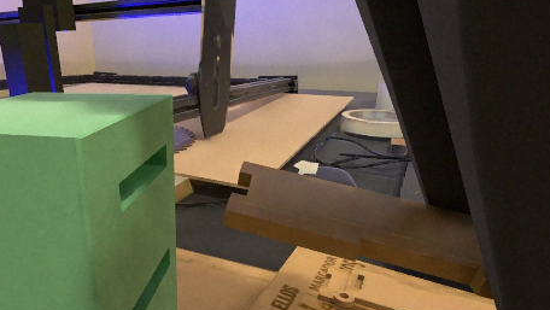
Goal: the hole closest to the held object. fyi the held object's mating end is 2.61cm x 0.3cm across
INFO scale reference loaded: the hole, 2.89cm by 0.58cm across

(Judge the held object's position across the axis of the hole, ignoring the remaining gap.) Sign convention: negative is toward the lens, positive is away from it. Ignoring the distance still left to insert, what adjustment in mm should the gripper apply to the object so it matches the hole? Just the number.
6
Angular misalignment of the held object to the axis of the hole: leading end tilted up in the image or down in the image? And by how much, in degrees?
10 deg up
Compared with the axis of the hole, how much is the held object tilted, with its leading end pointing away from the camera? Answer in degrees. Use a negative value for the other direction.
-3
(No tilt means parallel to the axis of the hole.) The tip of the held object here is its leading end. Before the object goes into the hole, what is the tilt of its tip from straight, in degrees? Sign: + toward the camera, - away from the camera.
+3°
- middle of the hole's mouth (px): [147, 173]
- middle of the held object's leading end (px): [234, 188]
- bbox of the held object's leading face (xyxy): [221, 163, 243, 222]
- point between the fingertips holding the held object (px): [520, 298]
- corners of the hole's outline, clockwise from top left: [118, 183], [166, 143], [167, 166], [120, 213]
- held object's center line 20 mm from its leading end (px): [346, 216]
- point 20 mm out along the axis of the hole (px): [241, 180]
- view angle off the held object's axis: 87 deg
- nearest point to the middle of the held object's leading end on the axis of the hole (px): [237, 180]
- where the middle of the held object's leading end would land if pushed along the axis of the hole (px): [136, 180]
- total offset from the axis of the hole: 6 mm
